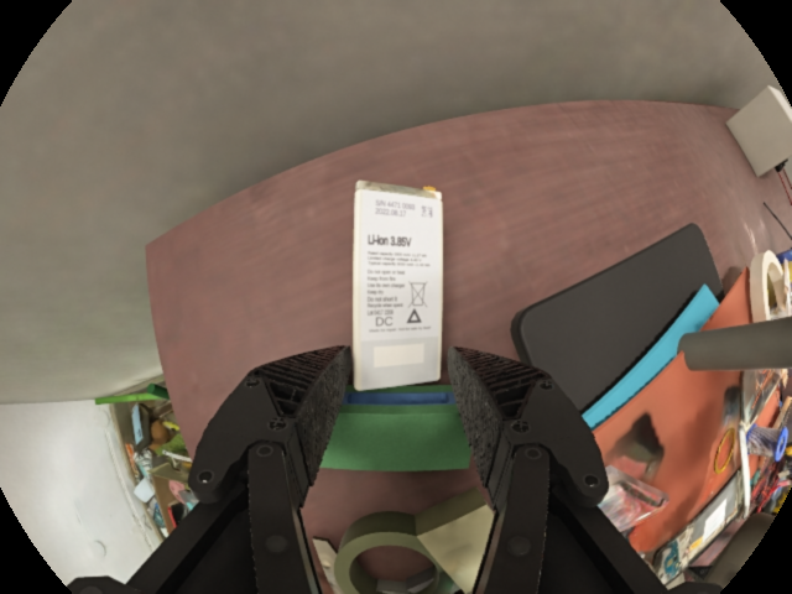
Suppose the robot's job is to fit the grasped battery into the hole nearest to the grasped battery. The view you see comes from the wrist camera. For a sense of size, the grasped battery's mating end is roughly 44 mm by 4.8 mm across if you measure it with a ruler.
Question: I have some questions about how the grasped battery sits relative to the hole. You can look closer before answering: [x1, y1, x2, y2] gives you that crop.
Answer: [190, 140, 580, 530]
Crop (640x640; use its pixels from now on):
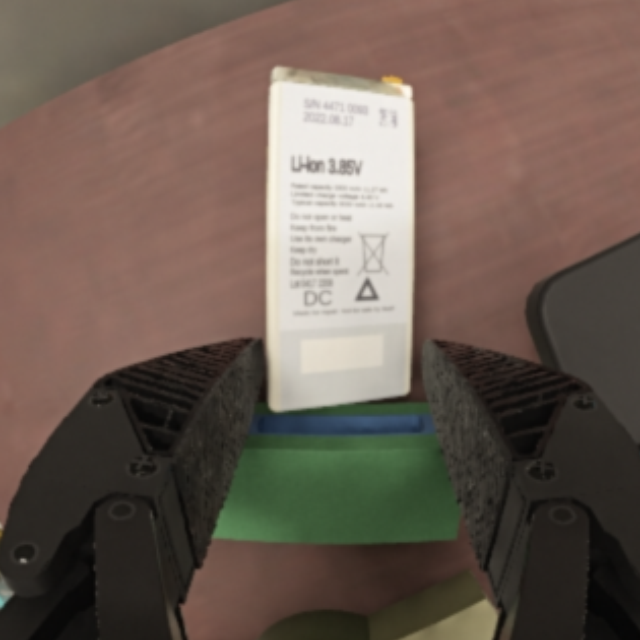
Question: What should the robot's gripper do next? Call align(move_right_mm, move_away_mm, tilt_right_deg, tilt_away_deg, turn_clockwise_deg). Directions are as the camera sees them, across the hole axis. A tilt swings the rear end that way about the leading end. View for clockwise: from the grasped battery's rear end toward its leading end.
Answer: align(-0.5, 0.4, -1, -9, 24)
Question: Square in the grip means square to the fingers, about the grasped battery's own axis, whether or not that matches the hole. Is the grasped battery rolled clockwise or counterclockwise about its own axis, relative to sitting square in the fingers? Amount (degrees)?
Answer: counterclockwise, 23°
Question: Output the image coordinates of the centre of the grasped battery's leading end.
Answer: (342, 403)
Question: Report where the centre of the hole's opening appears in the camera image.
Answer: (340, 425)
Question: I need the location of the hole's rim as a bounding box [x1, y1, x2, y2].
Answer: [254, 415, 426, 432]
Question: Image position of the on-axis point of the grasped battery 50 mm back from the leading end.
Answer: (344, 229)
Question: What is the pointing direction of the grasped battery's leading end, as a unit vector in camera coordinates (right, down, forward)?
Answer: [-0.01, 1.00, 0.04]
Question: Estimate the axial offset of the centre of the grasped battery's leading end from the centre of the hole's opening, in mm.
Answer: 7.7 mm
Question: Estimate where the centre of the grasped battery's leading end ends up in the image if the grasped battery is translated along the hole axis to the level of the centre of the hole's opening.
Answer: (342, 425)
